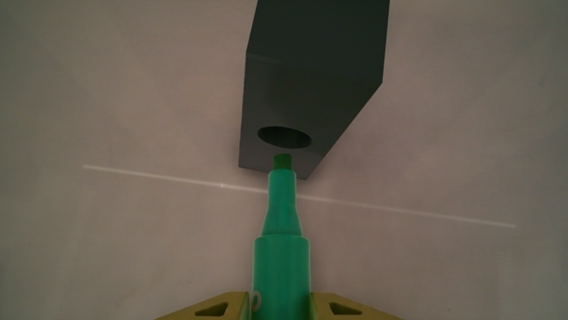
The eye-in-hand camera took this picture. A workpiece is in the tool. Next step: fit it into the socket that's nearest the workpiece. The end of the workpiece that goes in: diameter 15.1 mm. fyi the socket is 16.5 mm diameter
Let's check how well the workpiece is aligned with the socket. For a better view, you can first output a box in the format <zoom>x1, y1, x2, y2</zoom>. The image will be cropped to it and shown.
<zoom>140, 50, 410, 320</zoom>
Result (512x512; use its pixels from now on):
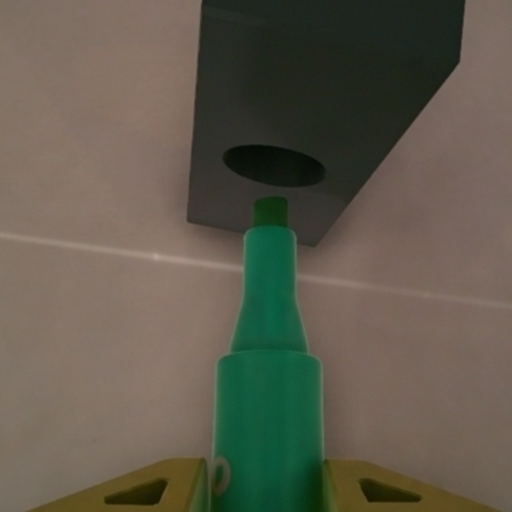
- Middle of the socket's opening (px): x=274, y=167
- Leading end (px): x=270, y=196
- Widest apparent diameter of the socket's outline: 106 px
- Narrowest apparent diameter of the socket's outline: 39 px
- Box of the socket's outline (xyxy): [222, 144, 327, 187]
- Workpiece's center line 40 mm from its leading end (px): x=268, y=465
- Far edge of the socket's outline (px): x=271, y=185
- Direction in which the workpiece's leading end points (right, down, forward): [0.01, -0.90, 0.43]
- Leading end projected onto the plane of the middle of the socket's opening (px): x=274, y=175
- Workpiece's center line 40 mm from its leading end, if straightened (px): x=224, y=462
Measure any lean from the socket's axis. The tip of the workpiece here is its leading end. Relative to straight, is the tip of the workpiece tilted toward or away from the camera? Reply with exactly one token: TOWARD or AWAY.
AWAY
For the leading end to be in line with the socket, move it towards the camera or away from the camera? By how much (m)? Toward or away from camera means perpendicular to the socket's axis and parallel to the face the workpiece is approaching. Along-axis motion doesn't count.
Towards, 0.0033 m
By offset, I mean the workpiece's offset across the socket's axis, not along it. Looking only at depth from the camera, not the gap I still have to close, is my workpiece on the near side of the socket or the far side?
It's on the far side.
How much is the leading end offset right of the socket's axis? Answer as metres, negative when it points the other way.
0.0003
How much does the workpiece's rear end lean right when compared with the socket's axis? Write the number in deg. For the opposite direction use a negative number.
8.5
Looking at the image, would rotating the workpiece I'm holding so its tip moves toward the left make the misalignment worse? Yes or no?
Yes
